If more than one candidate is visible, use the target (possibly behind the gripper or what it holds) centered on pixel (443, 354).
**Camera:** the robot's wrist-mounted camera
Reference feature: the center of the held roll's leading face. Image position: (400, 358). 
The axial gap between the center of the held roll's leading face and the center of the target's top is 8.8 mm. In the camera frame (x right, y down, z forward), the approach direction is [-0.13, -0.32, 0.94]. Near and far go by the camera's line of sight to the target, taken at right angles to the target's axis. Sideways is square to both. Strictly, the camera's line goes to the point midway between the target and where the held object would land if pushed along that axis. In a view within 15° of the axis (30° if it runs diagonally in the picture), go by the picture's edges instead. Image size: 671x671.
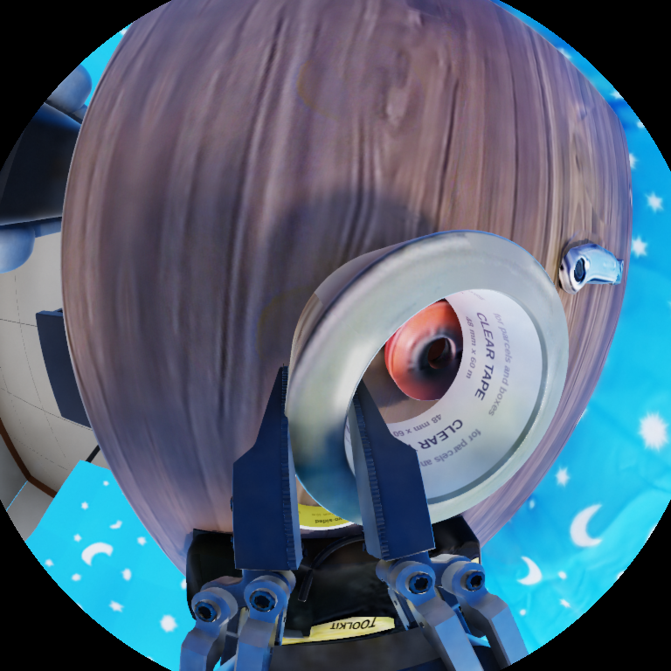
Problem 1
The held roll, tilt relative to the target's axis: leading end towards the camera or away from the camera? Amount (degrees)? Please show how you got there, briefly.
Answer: If it were straight, the held roll would be seen about 33° from end-on
It's seen about 29° from end-on
Its tail end leans 33 - 29 = 4° towards the camera, so its leading end points away from the camera
=> 4° away
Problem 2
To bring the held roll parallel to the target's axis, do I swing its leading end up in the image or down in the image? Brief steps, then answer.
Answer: Leading end at (400, 358)
50 mm back along its center line: (448, 399)
If it were straight, that would be at (446, 410)
The difference has a component of 9.7 px up in the image
At about 2.67 px/mm, that's 9.7 / 2.67 = 3.6 mm
Its tail end leans asin(3.6 / 50) = 4° that way, so its leading end points down in the image
=> up
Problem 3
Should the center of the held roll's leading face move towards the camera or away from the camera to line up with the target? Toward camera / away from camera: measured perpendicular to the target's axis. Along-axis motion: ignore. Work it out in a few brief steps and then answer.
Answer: Leading end at (400, 358), target at (443, 354)
Gap along the axis ≈ 8.8 mm
Pushed straight on, it lands at (395, 352)
Its miss has a component of 38.0 px towards the camera
Scale that way ≈ 1.37 px/mm
Offset = 38.0 / 1.37 = 27.7 mm
=> away
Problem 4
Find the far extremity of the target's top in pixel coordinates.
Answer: (469, 381)
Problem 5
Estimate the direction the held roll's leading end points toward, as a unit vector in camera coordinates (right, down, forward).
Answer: [-0.13, -0.23, 0.97]
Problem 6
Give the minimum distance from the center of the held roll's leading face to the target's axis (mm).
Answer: 33.1
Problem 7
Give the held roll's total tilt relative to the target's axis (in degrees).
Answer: 6
